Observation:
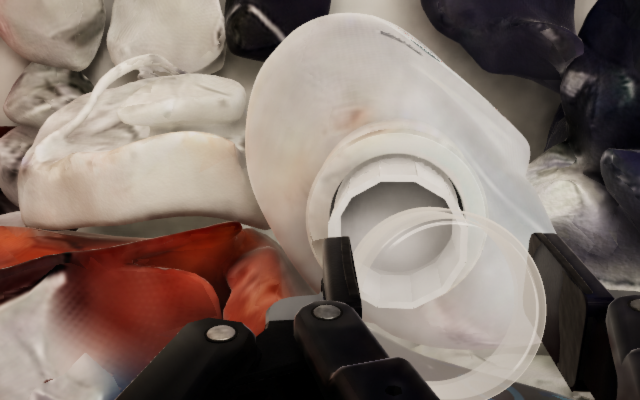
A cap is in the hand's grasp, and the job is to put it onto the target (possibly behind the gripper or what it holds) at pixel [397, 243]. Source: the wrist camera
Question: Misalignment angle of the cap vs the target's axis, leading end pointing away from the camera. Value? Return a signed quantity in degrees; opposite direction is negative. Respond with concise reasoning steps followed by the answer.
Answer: Leading end at (430, 295)
20 mm back along its center line: (446, 306)
If it were straight, that would be at (435, 326)
The difference has a component of 18.0 px nearer to the camera
At about 4.1 px/mm, that's 18.0 / 4.1 = 4.4 mm
Its tail end leans asin(4.4 / 20) = 13° that way, so its leading end points further from the camera
So: 13
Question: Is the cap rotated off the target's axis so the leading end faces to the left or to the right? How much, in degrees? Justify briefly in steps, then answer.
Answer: Leading end at (430, 295)
20 mm back along its center line: (446, 306)
If it were straight, that would be at (435, 326)
The difference has a component of 12.8 px to the right
At about 4.41 px/mm, that's 12.8 / 4.41 = 2.9 mm
Its tail end leans asin(2.9 / 20) = 8° that way, so its leading end points to the left
So: Left, 8°
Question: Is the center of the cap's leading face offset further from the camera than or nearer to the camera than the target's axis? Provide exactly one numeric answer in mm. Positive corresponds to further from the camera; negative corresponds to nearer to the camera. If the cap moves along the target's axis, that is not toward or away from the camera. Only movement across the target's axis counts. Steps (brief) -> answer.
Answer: Leading end at (430, 295), target at (397, 243)
Gap along the axis ≈ 16.4 mm
Pushed straight on, it lands at (427, 275)
Its miss has a component of 34.7 px further from the camera
Scale that way ≈ 3.4 px/mm
Offset = 34.7 / 3.4 = 10.2 mm
So: 10.2
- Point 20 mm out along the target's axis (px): (397, 265)
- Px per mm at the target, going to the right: 3.6
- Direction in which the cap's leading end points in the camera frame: [-0.02, 0.02, 1.00]
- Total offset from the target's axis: 12.6 mm
